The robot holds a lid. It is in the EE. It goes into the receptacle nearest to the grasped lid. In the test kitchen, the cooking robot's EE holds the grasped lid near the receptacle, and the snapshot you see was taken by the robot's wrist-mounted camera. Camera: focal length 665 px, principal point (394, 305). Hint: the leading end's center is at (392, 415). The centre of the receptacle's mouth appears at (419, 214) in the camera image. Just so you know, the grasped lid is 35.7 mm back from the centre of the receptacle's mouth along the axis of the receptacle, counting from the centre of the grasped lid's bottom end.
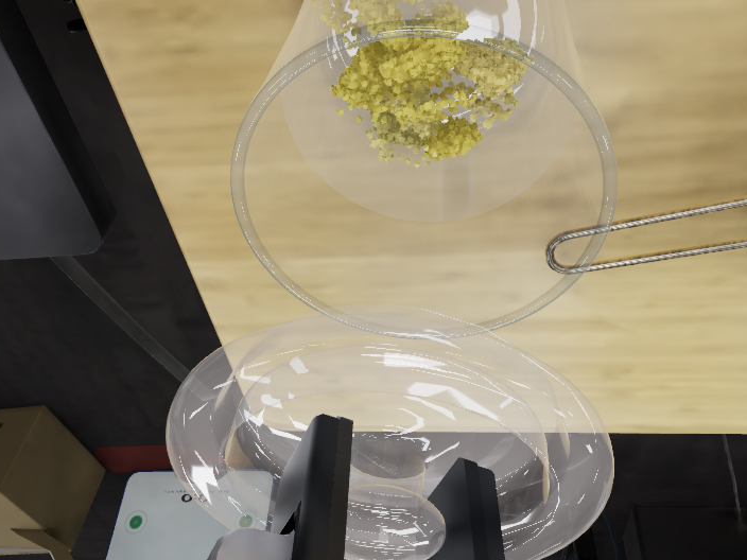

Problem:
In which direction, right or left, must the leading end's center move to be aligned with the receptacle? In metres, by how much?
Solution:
0.002 m right
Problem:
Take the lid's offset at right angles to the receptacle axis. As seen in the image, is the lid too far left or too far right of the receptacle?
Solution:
Too far left
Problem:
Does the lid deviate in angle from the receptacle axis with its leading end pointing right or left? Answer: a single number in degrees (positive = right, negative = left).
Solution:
1.2
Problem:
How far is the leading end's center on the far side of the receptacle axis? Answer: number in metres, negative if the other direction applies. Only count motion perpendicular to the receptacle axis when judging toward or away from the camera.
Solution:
0.028
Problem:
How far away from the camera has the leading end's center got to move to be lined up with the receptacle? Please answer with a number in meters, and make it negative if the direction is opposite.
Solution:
-0.028
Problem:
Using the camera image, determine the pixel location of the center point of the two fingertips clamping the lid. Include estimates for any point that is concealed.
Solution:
(385, 470)
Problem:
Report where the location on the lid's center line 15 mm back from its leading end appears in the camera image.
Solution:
(385, 476)
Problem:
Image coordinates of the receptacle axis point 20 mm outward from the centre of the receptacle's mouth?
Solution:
(415, 274)
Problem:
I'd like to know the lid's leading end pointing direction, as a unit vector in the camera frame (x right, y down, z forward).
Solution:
[0.09, -0.71, 0.70]
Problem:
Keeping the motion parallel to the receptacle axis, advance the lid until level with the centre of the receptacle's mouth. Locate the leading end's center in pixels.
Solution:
(403, 300)
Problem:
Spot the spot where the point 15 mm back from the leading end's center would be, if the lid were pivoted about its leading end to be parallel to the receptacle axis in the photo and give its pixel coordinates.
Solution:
(387, 476)
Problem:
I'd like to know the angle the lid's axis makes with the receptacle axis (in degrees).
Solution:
1.2
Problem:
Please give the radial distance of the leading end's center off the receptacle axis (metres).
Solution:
0.028
